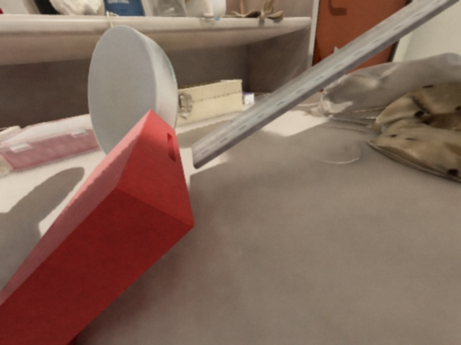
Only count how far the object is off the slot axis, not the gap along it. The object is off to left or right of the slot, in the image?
Right

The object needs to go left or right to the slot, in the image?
Left

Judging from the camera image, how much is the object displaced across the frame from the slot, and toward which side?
11 mm toward the right

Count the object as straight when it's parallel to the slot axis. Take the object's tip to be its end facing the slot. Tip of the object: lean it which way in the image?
Right

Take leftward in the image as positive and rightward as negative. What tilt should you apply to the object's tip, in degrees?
-11°

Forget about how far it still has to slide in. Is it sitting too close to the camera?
No

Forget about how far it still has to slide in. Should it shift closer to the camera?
Yes

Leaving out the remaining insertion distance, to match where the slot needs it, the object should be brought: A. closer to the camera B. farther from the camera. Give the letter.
A
